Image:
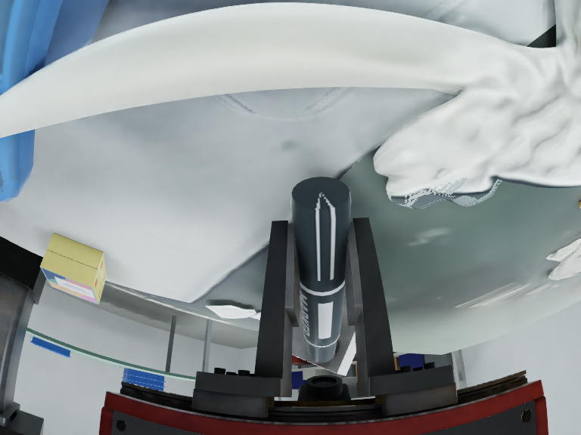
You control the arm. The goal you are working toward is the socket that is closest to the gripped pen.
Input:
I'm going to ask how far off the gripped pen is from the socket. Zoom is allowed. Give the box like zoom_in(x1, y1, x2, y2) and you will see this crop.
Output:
zoom_in(260, 290, 380, 410)
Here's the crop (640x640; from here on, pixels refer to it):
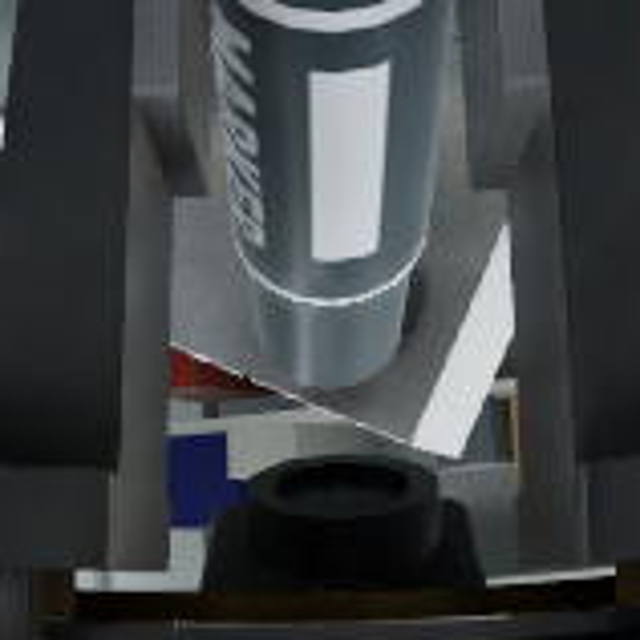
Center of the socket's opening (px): [345, 292]
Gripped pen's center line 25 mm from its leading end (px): [330, 248]
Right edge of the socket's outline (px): [426, 283]
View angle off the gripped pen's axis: 23 deg
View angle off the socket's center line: 18 deg
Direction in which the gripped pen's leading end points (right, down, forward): [0.09, 0.77, 0.64]
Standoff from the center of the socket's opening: 9.1 mm
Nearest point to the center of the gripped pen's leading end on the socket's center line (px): [328, 282]
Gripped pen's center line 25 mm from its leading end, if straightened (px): [275, 296]
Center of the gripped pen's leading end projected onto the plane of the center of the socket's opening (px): [345, 332]
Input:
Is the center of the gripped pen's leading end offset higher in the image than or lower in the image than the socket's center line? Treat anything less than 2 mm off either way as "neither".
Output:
Lower
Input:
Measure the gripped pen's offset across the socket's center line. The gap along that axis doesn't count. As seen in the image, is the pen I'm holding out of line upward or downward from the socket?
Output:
downward
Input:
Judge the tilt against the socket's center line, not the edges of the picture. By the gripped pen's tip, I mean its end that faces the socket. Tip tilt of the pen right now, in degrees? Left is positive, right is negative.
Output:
+16°
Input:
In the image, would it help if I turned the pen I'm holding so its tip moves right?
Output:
Yes
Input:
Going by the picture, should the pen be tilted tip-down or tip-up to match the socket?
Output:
tip-up
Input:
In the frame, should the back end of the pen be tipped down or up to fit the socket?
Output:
down
